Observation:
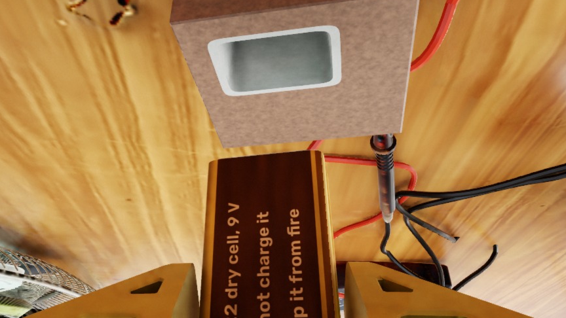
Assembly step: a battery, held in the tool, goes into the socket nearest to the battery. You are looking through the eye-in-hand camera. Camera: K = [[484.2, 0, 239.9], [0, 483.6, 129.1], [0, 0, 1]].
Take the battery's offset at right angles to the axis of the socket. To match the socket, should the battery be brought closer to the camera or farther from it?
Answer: Farther
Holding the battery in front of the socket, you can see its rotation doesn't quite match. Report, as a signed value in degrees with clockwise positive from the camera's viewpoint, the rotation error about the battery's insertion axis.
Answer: -2 degrees
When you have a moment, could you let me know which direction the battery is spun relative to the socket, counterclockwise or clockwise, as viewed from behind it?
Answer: Counterclockwise
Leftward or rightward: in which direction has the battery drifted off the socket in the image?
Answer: Leftward
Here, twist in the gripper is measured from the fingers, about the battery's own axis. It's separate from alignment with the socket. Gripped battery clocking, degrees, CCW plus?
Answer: +9°
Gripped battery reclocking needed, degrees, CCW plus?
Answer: -9°
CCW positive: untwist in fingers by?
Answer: -9°
